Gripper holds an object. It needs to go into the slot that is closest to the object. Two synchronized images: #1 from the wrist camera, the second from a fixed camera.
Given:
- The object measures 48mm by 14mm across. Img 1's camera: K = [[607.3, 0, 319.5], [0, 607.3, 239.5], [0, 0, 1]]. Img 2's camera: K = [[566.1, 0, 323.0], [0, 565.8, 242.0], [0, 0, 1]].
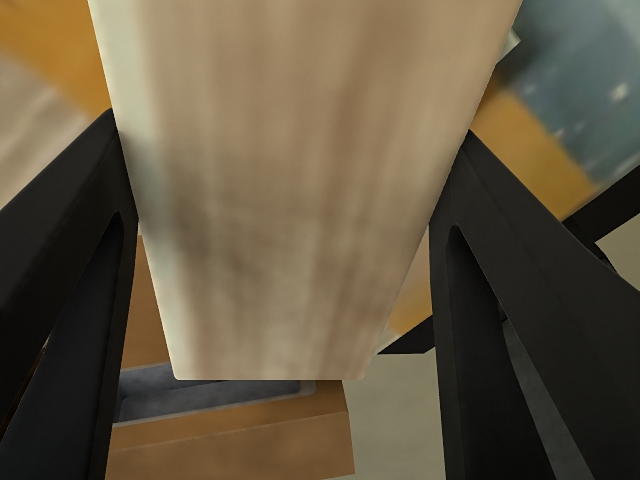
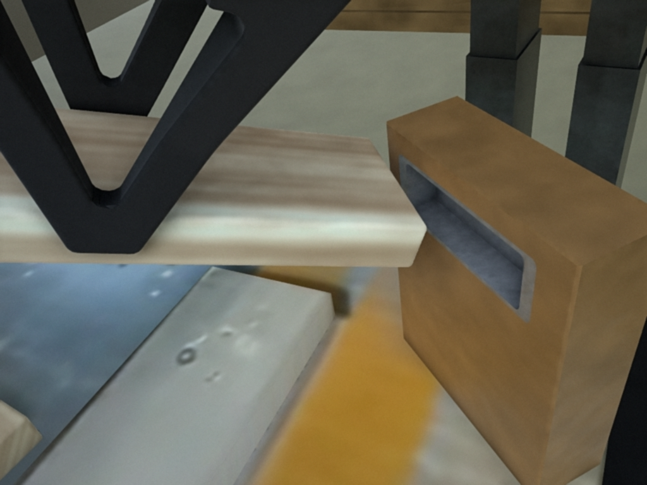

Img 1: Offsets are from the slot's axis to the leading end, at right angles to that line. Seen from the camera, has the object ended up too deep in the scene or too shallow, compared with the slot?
Too shallow
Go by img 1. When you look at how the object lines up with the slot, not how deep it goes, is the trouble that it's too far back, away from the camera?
No
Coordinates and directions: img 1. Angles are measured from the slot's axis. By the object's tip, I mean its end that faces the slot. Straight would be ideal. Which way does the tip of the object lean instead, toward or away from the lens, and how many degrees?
Away from the lens, 23°
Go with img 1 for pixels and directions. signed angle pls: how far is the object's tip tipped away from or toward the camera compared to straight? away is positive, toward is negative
+23°
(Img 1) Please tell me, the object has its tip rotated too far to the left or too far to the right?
Too far to the left.
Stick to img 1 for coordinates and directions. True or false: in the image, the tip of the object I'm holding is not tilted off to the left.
False
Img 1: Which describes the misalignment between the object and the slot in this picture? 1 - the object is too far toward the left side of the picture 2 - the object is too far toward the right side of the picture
2
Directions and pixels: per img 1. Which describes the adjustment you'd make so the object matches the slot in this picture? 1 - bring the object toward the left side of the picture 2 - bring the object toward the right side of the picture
1
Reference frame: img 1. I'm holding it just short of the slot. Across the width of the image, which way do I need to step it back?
To the left.
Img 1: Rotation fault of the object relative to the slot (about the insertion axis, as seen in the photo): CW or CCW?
CW
